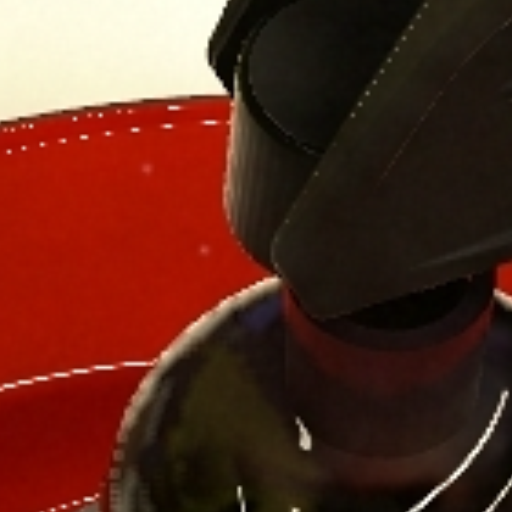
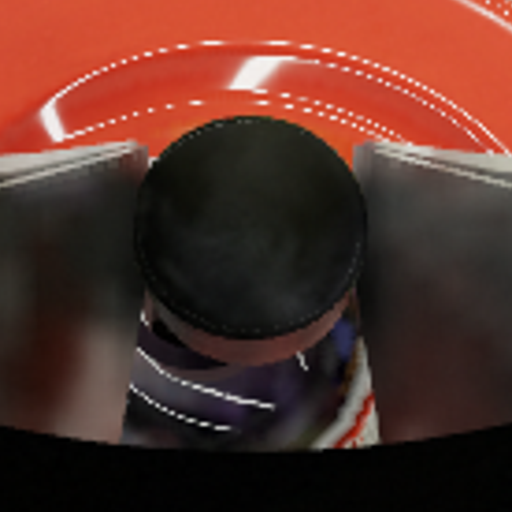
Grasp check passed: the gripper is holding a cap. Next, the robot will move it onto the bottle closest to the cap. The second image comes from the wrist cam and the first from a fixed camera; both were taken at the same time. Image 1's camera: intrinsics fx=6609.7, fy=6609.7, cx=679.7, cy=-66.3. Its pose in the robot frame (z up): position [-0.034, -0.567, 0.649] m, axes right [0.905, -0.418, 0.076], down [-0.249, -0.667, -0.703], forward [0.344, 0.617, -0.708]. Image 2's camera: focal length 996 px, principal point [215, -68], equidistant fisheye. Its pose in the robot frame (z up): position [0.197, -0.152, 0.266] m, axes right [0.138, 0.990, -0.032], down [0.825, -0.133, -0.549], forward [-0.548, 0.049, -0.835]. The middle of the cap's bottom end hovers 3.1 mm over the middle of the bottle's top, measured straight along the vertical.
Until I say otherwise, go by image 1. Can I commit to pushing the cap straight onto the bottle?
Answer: No. Move the cap 4.4 mm right and 5.9 mm closer to the camera. Then slide it straight on.
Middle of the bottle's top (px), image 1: [391, 270]
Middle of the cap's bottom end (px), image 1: [352, 205]
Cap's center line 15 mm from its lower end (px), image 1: [360, 105]
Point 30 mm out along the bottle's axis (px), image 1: [404, 71]
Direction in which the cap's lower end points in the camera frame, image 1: [-0.09, 0.71, 0.70]
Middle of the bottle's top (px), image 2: [196, 287]
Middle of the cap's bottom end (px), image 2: [250, 263]
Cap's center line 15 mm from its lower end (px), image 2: [250, 232]
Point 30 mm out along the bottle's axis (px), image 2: [182, 221]
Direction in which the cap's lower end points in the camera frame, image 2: [0.03, 0.54, 0.84]
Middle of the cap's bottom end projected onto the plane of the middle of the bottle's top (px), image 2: [250, 269]
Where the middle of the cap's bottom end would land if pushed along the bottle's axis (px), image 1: [351, 225]
